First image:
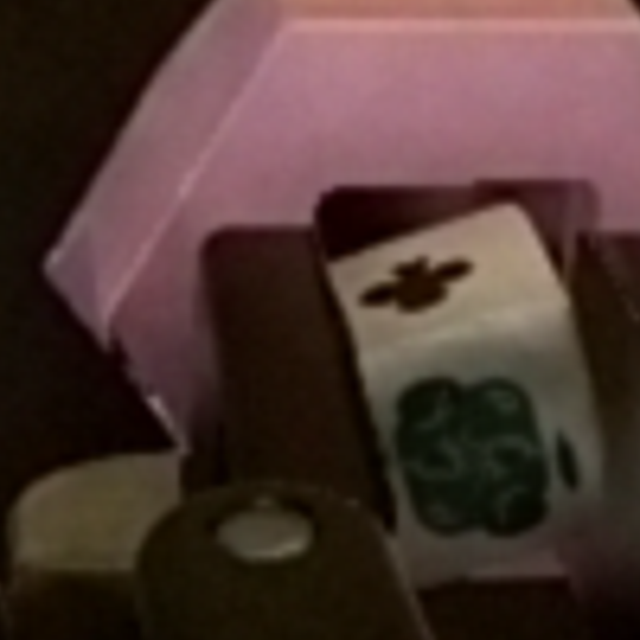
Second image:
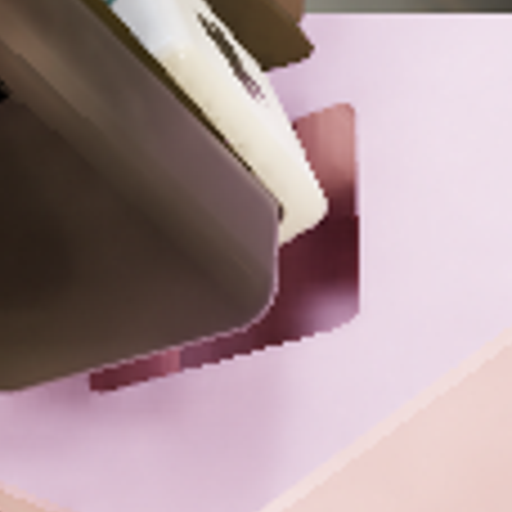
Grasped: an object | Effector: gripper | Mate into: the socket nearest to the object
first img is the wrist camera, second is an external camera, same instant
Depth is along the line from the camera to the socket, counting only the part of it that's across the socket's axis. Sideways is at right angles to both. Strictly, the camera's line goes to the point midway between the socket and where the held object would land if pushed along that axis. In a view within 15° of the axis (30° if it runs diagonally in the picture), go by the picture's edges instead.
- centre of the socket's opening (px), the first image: (452, 316)
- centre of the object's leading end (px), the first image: (429, 344)
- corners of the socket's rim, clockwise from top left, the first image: (316, 181), (601, 179), (580, 443), (305, 449)
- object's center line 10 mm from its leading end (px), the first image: (453, 414)
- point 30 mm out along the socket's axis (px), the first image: (536, 535)
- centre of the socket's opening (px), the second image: (221, 246)
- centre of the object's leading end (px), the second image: (191, 211)
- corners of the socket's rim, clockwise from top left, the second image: (112, 186), (362, 93), (359, 322), (79, 400)
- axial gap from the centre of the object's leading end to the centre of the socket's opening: 2 mm
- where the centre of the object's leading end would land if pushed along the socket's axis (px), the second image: (208, 230)
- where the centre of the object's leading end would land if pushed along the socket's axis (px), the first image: (424, 332)
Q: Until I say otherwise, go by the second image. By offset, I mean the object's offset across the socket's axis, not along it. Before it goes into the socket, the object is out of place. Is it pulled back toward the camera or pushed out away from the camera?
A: Pushed out
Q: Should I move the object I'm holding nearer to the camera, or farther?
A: I should move it nearer.
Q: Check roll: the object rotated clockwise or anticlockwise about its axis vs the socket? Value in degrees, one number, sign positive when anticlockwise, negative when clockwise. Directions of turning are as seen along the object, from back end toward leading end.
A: 18
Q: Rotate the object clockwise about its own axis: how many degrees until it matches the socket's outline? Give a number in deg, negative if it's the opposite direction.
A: 18
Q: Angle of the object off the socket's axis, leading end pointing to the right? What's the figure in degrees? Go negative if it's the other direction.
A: 1
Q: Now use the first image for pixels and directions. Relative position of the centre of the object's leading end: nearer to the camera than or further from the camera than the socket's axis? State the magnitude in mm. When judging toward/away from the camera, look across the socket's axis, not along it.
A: 0 mm
